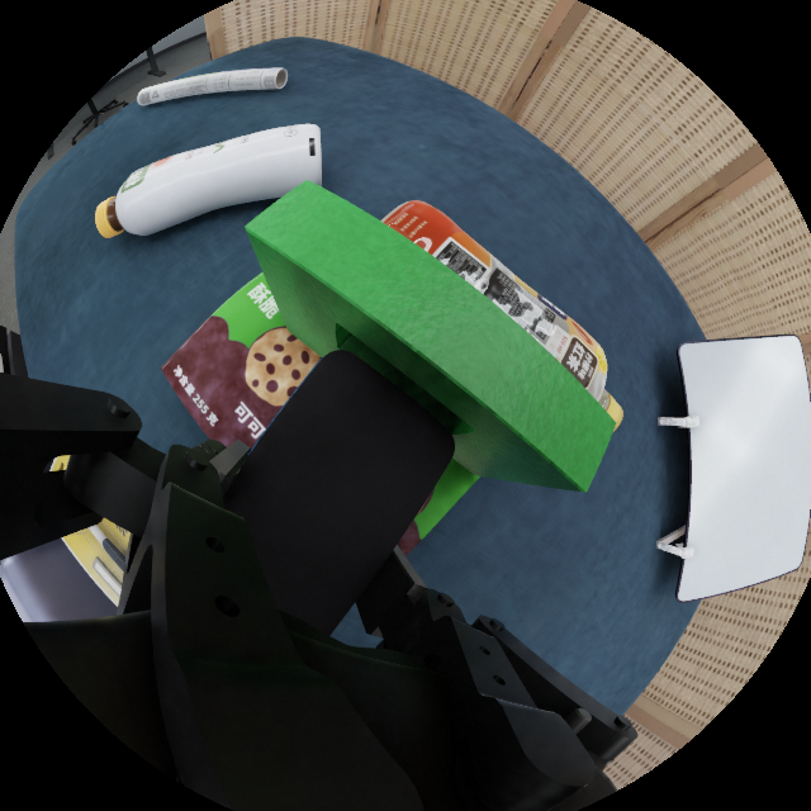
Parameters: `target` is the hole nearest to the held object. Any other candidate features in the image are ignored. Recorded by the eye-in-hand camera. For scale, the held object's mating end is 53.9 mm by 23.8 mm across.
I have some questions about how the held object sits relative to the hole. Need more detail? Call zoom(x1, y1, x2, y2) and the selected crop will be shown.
zoom(180, 280, 620, 720)
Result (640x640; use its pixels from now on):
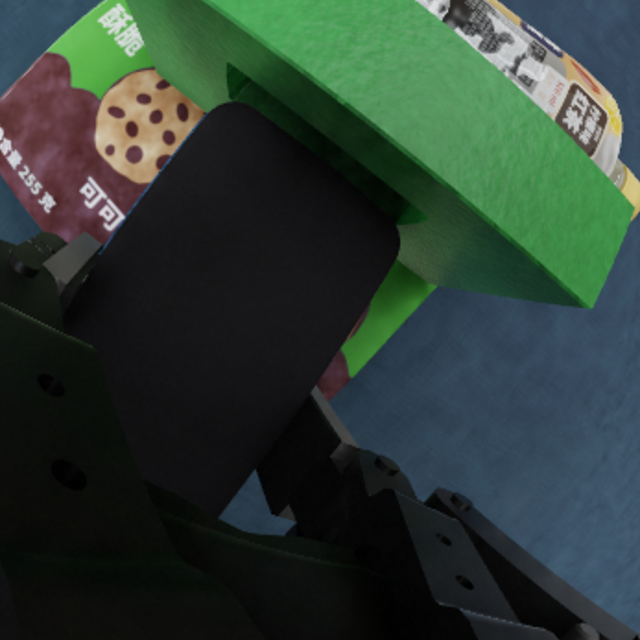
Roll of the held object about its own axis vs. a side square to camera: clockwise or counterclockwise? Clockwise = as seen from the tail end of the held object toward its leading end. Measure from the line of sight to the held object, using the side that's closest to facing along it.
Clockwise
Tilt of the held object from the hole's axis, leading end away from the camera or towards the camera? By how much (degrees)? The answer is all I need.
1.0° away
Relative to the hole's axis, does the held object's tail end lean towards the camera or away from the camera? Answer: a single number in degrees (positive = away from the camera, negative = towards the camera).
-1.0
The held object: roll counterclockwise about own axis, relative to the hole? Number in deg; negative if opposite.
-13.2
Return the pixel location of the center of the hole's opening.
[319, 152]
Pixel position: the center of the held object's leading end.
[312, 164]
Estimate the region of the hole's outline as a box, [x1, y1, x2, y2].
[225, 59, 433, 226]
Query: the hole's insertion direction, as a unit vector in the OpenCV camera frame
[0.58, -0.78, 0.23]
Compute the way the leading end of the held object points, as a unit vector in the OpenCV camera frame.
[0.55, -0.80, 0.24]
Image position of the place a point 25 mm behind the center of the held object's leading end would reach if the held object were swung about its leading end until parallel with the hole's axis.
[247, 249]
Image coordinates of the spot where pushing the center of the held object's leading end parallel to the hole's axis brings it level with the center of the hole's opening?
[318, 156]
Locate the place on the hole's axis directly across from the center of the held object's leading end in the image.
[313, 160]
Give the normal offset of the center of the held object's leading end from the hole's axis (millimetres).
3
